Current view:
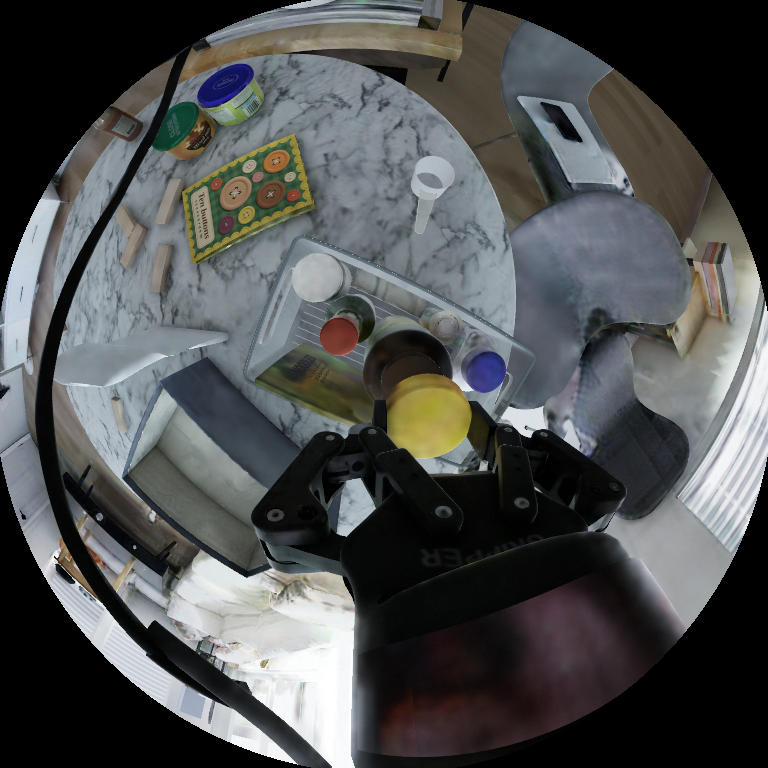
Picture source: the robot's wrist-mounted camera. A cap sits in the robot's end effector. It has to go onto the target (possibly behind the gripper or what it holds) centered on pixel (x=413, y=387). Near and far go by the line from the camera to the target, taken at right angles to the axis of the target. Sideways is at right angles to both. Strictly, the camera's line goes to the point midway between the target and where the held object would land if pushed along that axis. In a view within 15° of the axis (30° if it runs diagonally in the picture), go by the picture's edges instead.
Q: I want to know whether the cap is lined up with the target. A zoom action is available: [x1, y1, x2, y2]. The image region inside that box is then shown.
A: [360, 360, 500, 500]
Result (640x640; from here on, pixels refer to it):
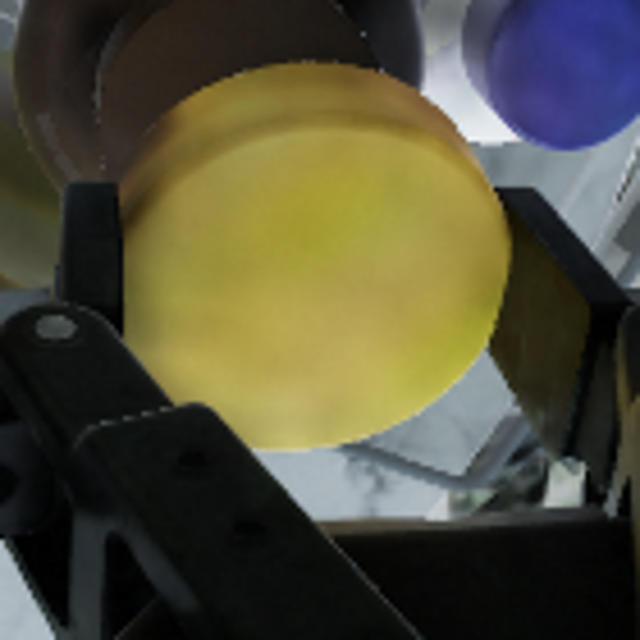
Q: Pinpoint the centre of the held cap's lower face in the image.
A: (295, 239)
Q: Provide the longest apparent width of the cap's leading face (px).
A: 392 px
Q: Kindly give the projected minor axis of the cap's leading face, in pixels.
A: 319 px
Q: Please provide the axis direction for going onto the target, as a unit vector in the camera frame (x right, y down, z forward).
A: [-0.04, -0.34, 0.94]
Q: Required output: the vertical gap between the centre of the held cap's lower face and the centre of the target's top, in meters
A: 0.0380 m
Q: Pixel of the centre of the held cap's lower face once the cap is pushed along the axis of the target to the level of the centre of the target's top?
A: (255, 140)
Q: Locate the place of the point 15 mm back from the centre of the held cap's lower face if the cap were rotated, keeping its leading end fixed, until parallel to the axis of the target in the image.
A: (315, 290)
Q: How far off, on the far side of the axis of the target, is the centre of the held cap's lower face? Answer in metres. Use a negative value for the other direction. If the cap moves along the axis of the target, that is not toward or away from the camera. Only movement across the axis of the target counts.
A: 0.0035
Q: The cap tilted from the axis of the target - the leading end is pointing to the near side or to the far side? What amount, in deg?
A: near side, 7°
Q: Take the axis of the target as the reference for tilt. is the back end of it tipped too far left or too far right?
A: left
